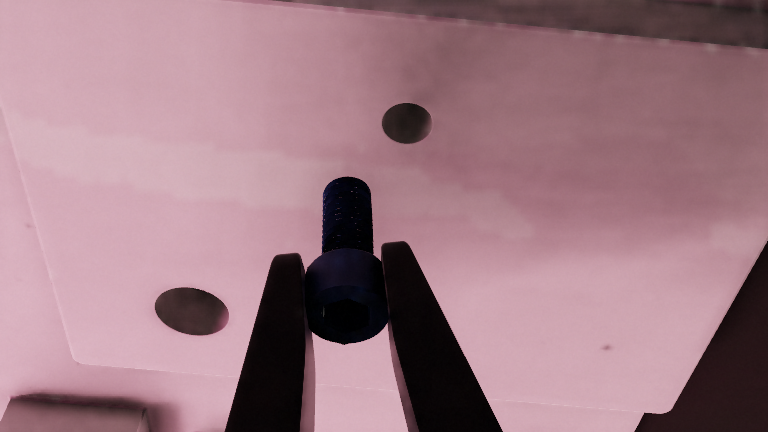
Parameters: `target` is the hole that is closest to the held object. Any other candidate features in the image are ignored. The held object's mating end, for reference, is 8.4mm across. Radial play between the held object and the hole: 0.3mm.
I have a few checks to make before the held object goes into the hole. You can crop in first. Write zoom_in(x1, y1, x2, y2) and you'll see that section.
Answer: zoom_in(80, 0, 430, 350)
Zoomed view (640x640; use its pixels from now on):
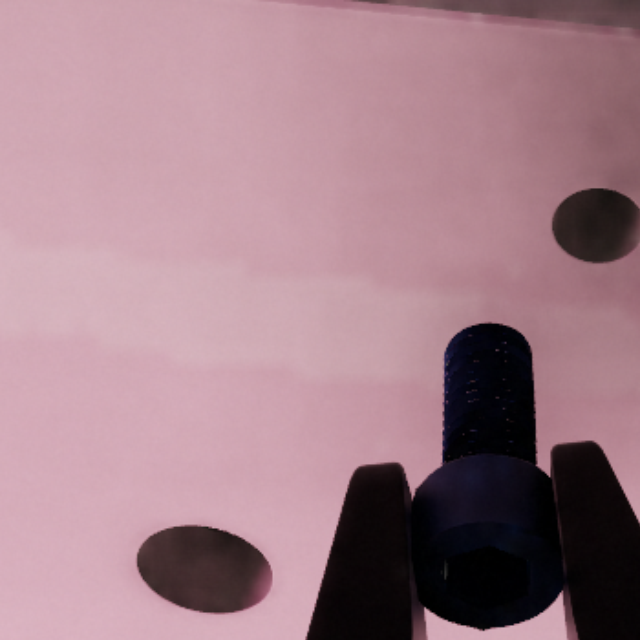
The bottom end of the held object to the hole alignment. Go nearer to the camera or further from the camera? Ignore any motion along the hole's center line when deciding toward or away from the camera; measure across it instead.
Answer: Nearer
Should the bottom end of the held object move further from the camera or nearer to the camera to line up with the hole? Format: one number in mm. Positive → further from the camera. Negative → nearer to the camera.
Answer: -4.6
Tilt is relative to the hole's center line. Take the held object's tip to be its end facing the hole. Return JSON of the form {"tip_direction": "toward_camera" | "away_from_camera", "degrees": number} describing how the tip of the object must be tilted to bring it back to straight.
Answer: {"tip_direction": "toward_camera", "degrees": 3}
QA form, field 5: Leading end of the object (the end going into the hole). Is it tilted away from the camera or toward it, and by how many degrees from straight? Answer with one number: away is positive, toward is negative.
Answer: 3°
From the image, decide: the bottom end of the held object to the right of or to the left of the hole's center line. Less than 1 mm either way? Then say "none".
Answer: Left
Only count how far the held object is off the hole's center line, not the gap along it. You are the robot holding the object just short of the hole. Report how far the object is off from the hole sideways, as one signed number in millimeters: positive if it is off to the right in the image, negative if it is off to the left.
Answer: -9.7 mm
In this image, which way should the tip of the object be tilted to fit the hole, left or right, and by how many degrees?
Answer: Right, 4 degrees
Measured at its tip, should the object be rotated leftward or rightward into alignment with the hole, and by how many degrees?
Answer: Rightward, 4°
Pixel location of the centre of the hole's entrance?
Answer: [598, 227]
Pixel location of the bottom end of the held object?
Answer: [488, 353]
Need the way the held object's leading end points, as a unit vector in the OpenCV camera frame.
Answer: [-0.04, -0.65, 0.76]
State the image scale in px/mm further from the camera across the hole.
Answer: 8.1
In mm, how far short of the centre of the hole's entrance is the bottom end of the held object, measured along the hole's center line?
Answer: 14.9 mm
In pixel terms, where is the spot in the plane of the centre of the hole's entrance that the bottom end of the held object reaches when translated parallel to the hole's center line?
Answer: [499, 255]
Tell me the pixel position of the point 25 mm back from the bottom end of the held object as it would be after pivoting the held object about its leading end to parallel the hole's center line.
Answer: [464, 555]
